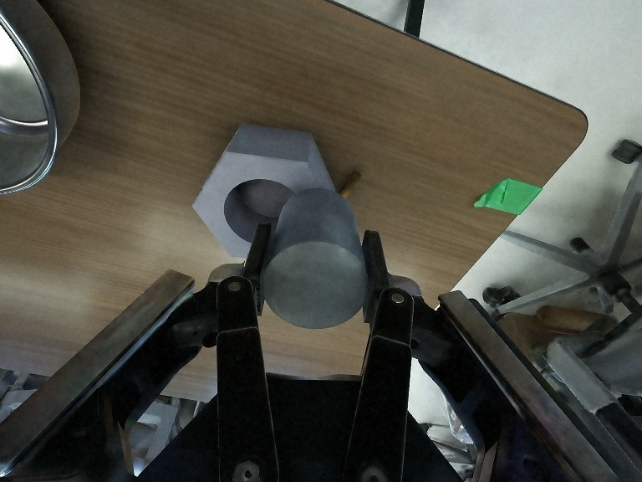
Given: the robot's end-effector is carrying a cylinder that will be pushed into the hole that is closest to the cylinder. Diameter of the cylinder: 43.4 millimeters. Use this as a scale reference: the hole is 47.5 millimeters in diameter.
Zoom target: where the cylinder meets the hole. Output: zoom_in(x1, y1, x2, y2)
zoom_in(220, 60, 520, 360)
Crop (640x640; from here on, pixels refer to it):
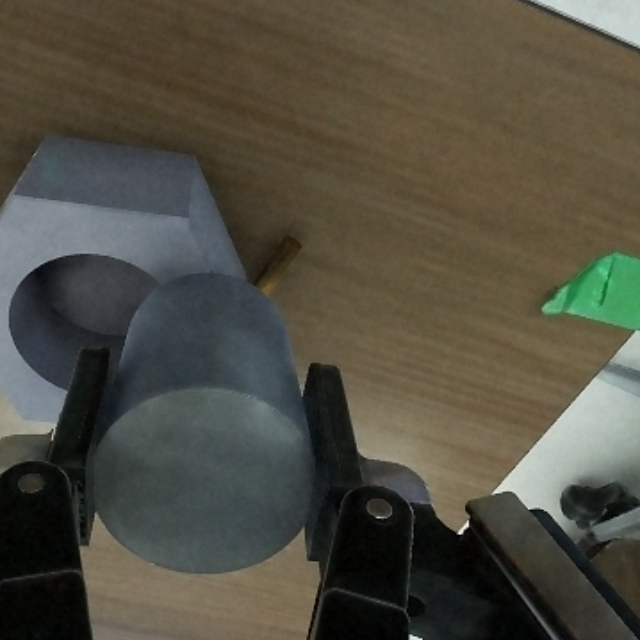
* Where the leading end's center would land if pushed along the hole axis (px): [208, 337]
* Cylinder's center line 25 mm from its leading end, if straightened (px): [205, 411]

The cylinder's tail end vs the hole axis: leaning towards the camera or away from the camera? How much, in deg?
11.2 deg towards

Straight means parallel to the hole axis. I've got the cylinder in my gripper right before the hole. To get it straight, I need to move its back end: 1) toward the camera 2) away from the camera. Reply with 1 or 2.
2
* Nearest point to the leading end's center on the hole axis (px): [93, 344]
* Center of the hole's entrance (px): [96, 331]
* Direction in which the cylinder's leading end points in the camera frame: [0.00, -0.47, 0.88]
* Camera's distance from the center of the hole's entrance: 19.6 cm
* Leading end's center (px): [208, 349]
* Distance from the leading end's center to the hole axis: 30.6 mm
